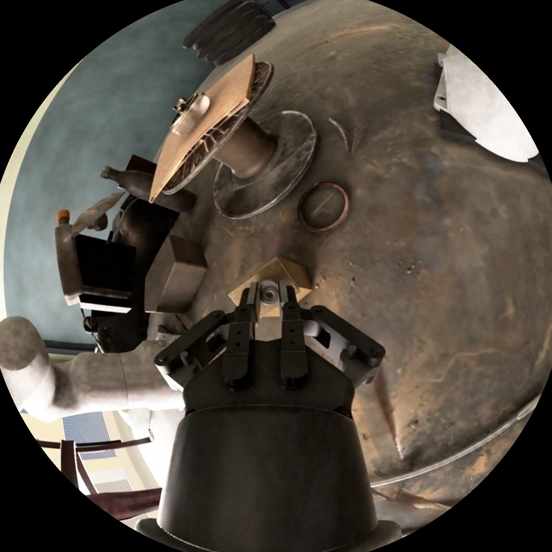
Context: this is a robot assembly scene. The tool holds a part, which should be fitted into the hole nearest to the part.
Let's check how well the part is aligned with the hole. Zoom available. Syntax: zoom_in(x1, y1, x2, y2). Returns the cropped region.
zoom_in(220, 240, 320, 340)
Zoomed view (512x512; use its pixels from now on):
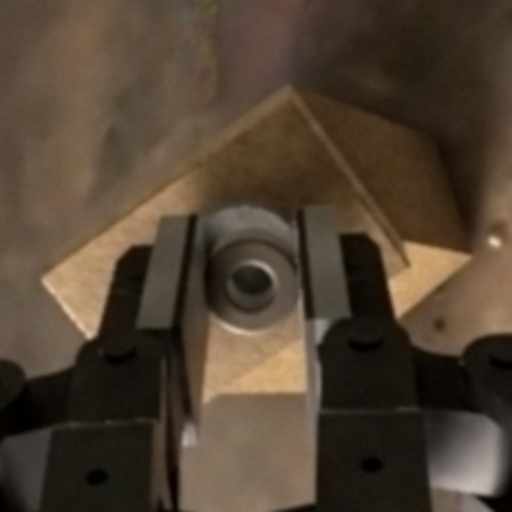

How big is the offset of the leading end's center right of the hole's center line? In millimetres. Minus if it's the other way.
2

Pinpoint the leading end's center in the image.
[253, 273]

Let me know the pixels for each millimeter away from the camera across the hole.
5.1

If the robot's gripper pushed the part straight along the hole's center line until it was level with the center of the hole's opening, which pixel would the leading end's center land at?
[253, 265]

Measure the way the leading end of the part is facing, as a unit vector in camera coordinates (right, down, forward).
[0.00, -0.13, 0.99]

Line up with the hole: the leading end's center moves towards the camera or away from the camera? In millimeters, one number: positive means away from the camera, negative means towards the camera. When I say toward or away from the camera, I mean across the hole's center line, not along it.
0

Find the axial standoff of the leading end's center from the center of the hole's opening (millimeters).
4 mm

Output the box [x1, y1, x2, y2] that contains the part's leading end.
[206, 227, 300, 319]

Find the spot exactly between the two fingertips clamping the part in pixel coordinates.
[251, 278]

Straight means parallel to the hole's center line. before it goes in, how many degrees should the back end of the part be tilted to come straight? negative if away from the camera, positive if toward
-7°

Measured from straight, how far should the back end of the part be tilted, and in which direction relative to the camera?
7°, away from the camera

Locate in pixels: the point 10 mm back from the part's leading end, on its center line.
[251, 286]

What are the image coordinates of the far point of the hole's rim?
[240, 318]
